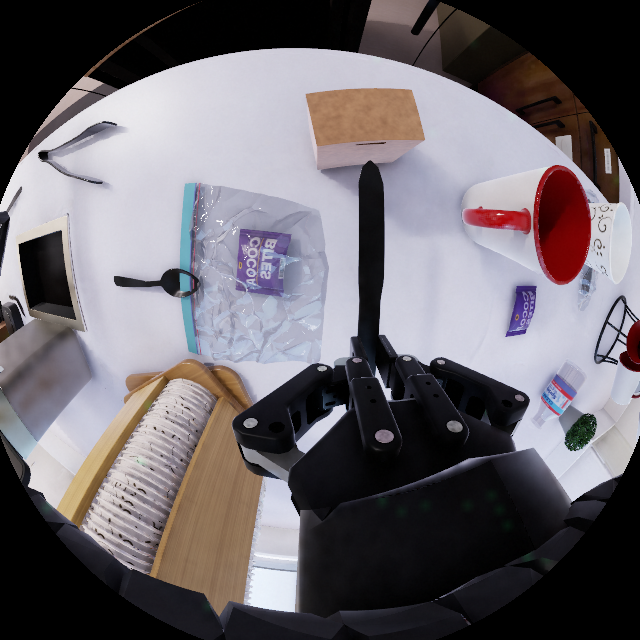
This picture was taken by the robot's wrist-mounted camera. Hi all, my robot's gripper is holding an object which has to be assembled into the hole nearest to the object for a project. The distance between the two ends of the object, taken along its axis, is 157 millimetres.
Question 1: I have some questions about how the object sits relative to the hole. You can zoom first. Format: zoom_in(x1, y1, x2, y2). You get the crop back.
zoom_in(290, 120, 440, 270)
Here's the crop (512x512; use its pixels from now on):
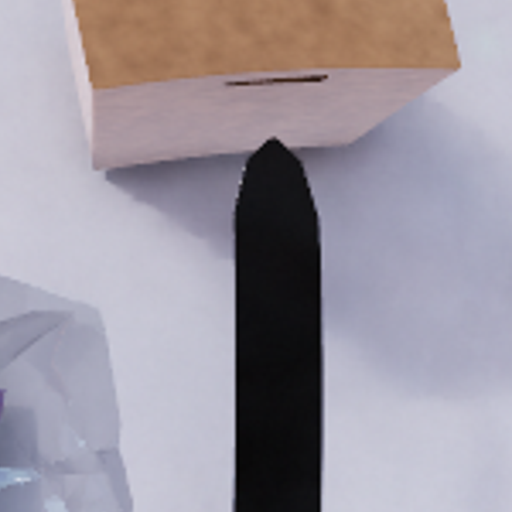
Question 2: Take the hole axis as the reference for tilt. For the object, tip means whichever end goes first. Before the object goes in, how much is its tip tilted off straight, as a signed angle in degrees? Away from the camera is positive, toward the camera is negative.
+6°
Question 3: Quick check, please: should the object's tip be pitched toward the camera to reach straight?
Yes
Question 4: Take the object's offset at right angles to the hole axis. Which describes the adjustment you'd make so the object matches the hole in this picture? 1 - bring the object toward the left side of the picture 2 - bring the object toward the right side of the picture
2
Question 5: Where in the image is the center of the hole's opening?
(274, 81)
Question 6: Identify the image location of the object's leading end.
(273, 137)
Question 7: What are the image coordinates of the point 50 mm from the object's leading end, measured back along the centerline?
(277, 398)
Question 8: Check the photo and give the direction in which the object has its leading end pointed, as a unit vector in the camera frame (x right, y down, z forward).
[-0.02, -0.93, -0.36]
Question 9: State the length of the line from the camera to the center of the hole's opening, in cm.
16.0 cm
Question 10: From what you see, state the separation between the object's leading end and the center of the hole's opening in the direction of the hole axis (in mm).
11.2 mm
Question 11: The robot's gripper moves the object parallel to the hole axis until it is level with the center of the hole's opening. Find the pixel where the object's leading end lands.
(262, 83)
